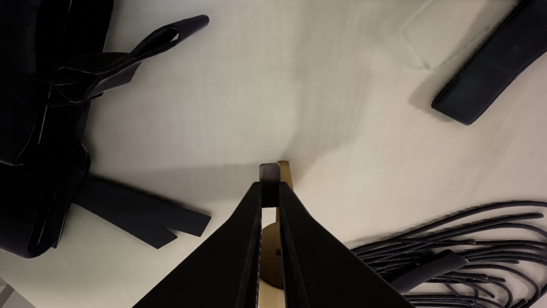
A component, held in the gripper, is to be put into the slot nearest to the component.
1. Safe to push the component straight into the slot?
Not yet. Tilt the component's tail end 16 deg toward the camera, pivoting on its leading end. Twist it 2 deg clockwise, as seen from its tail end. Shift the component 8 mm right and 13 mm toward the camera. Then push it straight in.
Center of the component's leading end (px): (270, 206)
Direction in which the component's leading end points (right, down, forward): [0.03, 0.93, 0.36]
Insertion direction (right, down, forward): [0.02, 0.79, 0.61]
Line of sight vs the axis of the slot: 33 deg
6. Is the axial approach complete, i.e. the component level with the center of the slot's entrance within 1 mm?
No
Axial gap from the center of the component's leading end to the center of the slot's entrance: 13 mm
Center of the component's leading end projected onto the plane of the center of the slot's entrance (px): (271, 225)
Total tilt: 17 deg
